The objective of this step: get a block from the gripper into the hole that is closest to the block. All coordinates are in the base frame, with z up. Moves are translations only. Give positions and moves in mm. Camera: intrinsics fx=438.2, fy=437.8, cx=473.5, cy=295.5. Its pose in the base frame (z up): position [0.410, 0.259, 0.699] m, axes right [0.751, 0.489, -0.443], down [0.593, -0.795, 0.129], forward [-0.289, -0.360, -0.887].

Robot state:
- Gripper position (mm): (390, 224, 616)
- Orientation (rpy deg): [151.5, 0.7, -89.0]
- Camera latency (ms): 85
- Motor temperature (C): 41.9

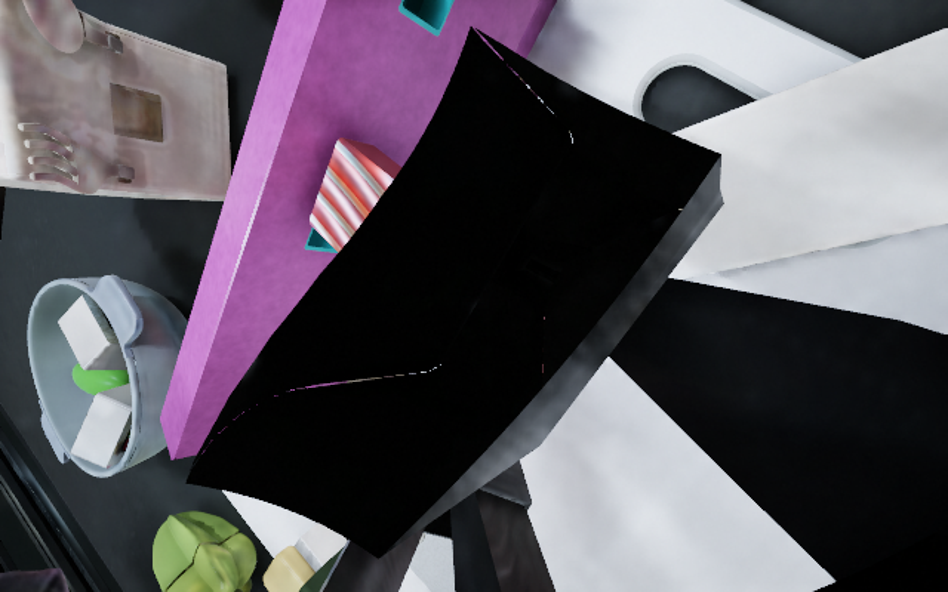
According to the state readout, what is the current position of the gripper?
(390, 224, 616)

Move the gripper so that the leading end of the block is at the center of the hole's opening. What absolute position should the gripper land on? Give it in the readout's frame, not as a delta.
(389, 216, 610)
